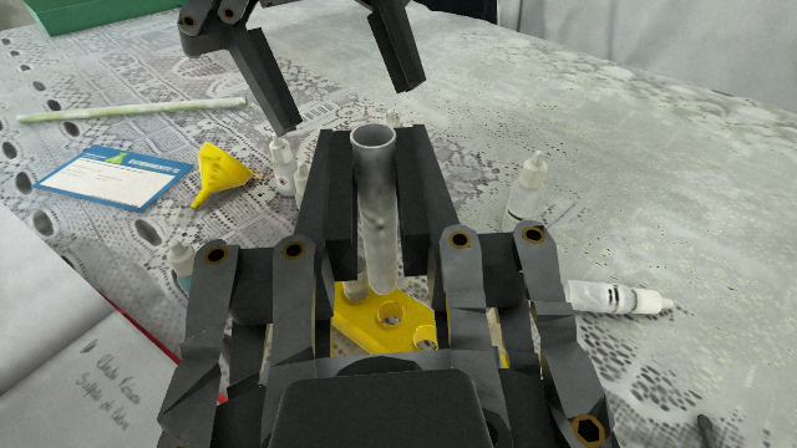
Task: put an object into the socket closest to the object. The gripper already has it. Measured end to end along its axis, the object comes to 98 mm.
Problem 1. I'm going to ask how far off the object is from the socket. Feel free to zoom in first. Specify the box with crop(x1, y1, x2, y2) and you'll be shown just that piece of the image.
crop(320, 200, 460, 340)
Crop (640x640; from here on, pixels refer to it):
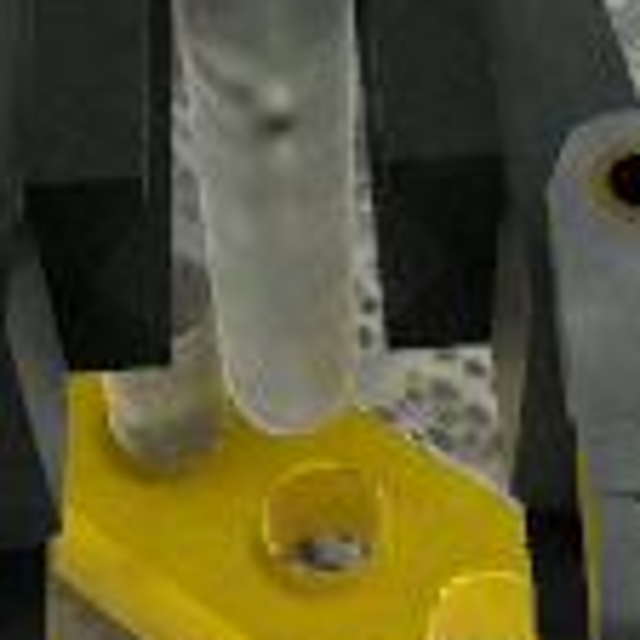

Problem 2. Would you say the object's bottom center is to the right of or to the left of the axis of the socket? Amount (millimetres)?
left, 3.3 mm

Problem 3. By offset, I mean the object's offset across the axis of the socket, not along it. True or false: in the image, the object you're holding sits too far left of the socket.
True

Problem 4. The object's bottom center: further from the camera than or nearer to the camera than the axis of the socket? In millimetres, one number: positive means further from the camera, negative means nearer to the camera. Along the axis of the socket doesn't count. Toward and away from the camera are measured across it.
0.0

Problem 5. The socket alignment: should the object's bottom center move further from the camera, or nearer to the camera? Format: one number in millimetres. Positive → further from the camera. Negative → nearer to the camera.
0.0

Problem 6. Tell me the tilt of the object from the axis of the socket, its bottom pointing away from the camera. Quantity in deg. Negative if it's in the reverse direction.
0.8
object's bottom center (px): (292, 394)
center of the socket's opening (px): (324, 516)
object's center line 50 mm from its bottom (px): (272, 110)
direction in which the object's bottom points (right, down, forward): [0.01, 0.69, 0.73]
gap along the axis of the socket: 28.2 mm
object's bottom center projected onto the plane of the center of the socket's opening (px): (300, 518)
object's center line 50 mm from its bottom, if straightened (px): (272, 105)
